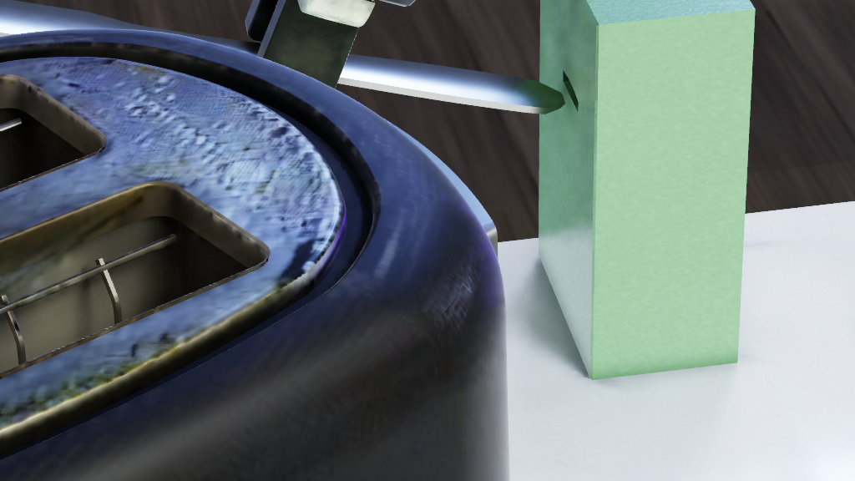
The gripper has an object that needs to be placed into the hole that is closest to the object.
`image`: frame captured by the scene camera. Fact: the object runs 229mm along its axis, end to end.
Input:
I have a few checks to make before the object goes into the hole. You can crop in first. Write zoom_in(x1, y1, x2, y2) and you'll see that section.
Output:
zoom_in(330, 0, 590, 260)
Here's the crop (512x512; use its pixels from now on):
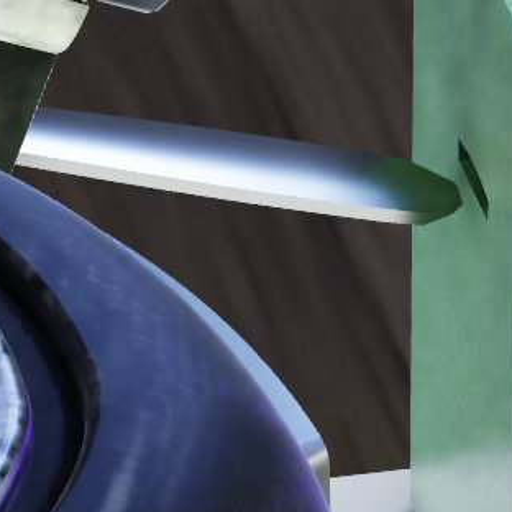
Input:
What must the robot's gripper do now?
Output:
Swing the object's tail end 14° toward the bottom of the picture and 6° to the far side, pivoting on its leading end. Move the object 2.5 mm toward the top of the picture and 7.8 mm to the near side. Then push it straight in.
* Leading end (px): (456, 196)
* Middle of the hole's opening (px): (473, 176)
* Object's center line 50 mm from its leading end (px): (113, 146)
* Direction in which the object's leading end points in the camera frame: [0.96, 0.13, 0.26]
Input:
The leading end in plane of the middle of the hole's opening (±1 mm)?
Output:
Yes
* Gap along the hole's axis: 1.0 mm
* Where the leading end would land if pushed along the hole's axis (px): (463, 196)
